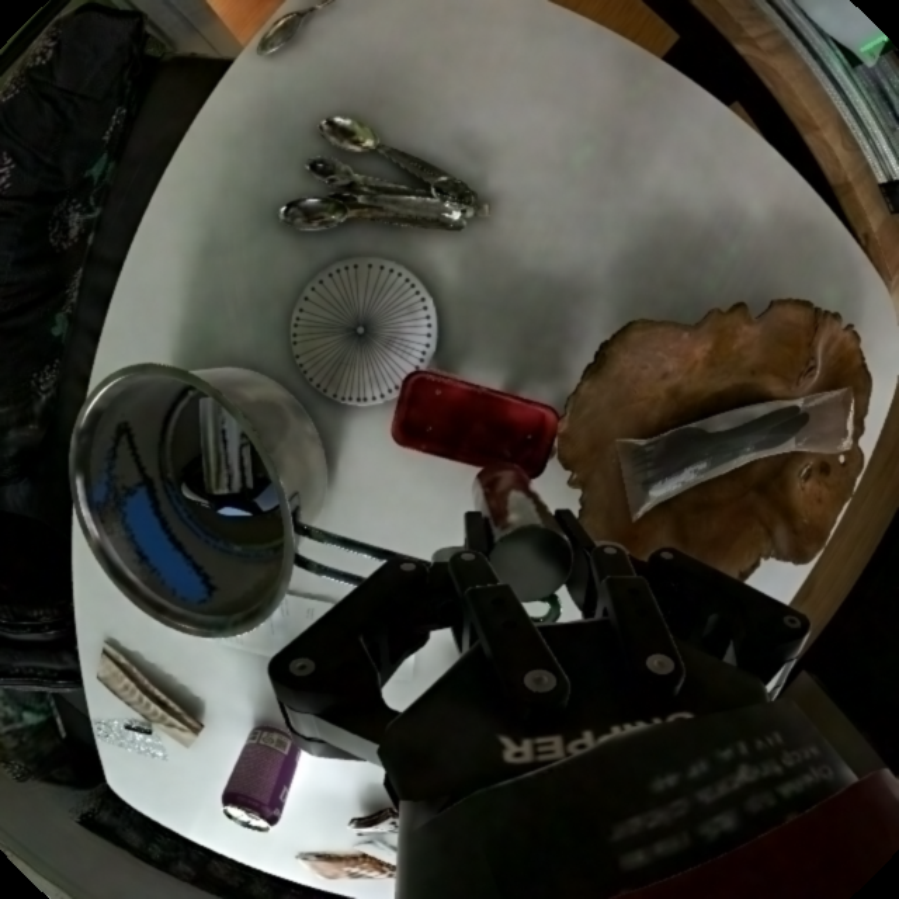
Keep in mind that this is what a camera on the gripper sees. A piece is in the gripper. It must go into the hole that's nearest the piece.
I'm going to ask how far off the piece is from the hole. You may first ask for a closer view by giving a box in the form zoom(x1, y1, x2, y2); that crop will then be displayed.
zoom(330, 300, 640, 610)
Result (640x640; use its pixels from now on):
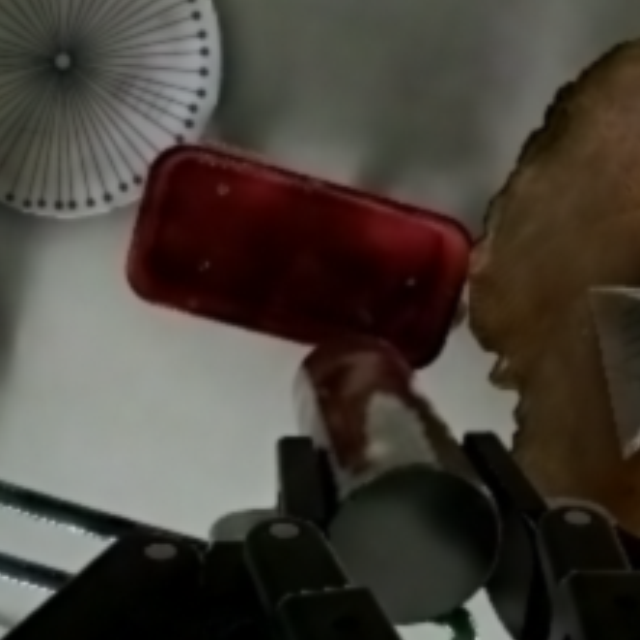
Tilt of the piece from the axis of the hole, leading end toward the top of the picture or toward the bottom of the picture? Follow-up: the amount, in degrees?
0°
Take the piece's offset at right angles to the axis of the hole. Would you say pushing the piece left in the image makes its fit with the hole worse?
No
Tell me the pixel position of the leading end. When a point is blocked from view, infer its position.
(353, 393)
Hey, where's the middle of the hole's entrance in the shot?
(301, 261)
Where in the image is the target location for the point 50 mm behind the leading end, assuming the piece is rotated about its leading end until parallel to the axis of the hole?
(382, 477)
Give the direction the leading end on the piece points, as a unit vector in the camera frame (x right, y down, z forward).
[-0.01, -0.24, 0.97]
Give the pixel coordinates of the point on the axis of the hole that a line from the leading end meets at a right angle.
(311, 289)
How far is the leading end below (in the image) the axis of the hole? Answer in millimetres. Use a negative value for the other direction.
27.2
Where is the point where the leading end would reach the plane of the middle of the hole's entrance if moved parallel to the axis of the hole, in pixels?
(338, 351)
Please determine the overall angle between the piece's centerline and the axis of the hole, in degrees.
1°
